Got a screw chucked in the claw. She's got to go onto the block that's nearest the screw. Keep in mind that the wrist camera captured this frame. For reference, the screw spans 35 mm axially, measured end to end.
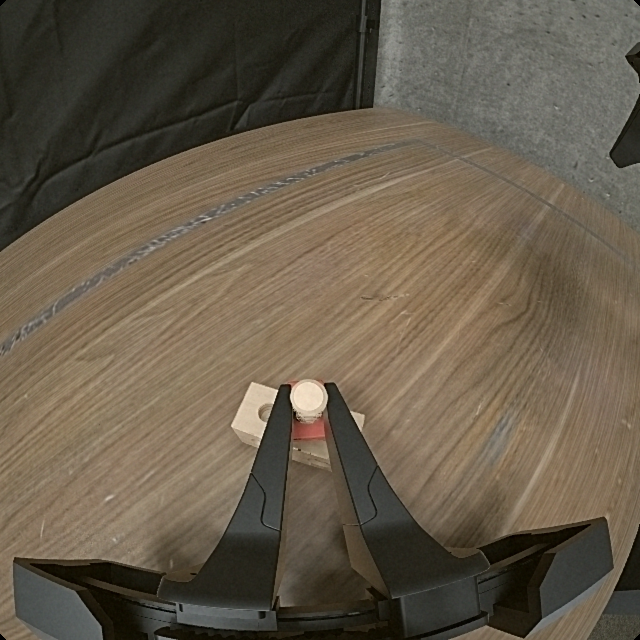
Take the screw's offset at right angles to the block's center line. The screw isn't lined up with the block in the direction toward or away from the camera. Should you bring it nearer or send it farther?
Farther
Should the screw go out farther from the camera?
Yes
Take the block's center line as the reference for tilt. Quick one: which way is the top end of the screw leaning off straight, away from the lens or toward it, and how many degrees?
Toward the lens, 11.6°
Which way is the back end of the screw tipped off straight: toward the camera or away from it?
The back end is tipped toward the camera.
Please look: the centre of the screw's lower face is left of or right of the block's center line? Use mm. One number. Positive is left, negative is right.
-4.0
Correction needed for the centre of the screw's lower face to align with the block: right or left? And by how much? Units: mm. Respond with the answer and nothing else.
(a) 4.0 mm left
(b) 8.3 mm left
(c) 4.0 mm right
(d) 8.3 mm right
a
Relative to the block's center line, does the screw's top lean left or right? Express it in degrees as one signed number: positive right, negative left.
1.6
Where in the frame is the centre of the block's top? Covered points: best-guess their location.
(298, 421)
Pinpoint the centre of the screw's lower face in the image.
(306, 414)
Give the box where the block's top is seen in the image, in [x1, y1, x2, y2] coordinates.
[229, 380, 366, 466]
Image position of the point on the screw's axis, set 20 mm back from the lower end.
(307, 404)
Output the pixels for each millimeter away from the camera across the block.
2.0
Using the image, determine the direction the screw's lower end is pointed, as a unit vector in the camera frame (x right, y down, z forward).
[-0.07, 0.46, 0.88]
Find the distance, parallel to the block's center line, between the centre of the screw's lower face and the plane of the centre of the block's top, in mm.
12.8 mm
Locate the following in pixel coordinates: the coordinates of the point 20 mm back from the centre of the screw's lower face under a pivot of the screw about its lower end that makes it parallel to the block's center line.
(305, 394)
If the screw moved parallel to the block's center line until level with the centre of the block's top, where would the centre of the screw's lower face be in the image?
(306, 424)
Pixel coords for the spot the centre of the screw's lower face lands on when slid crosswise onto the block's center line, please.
(296, 411)
